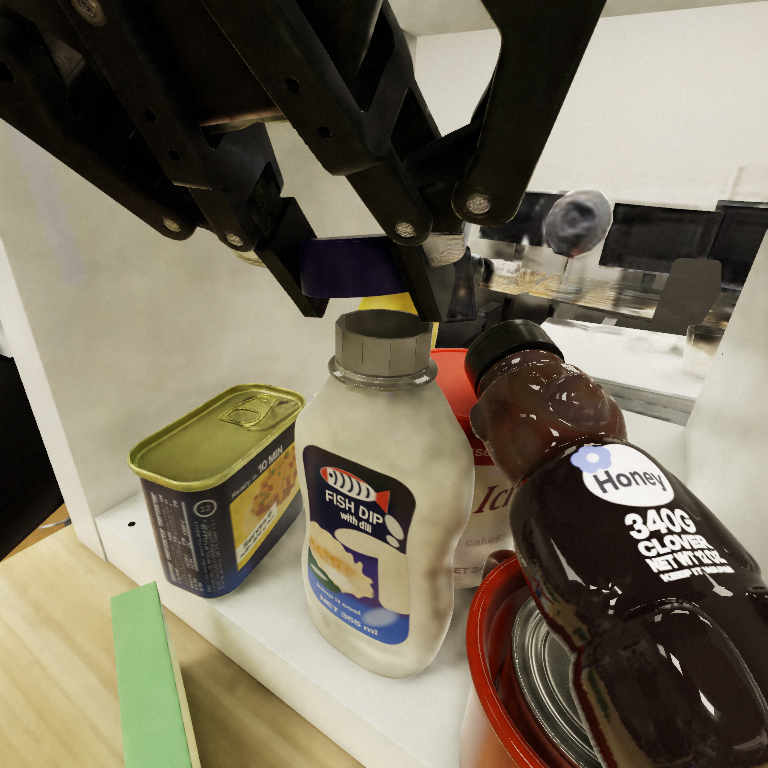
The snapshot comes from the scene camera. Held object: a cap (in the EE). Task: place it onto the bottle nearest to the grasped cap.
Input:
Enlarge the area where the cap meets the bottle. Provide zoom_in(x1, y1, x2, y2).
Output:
zoom_in(160, 150, 460, 450)
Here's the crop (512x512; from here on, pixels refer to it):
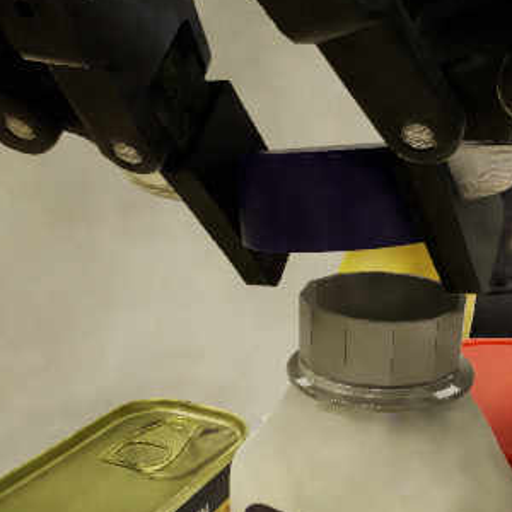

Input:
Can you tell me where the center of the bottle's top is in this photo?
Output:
(384, 294)

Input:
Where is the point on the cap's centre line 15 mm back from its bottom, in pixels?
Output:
(343, 157)

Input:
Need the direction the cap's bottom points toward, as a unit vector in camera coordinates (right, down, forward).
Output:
[0.05, 0.94, 0.34]

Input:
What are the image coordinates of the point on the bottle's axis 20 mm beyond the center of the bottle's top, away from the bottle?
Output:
(389, 197)

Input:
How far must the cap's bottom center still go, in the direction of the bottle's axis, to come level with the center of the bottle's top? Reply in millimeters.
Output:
12.9 mm

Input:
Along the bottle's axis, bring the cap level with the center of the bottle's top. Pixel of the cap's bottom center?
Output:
(346, 300)

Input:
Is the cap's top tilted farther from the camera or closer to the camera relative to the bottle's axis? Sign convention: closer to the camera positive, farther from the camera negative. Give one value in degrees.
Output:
-5.8

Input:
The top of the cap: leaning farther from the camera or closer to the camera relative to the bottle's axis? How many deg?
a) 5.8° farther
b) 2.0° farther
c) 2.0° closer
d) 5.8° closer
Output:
a

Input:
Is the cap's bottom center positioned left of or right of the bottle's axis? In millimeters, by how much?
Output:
Left, 7.7 mm

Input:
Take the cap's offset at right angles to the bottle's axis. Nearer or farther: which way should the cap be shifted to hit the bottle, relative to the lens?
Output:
Farther

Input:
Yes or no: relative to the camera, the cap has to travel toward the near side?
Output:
No

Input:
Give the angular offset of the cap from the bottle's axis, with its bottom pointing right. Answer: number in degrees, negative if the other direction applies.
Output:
5.8

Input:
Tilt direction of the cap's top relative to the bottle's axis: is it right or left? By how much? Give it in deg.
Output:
Left, 5.8°

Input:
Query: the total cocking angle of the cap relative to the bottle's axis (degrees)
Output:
8.2°
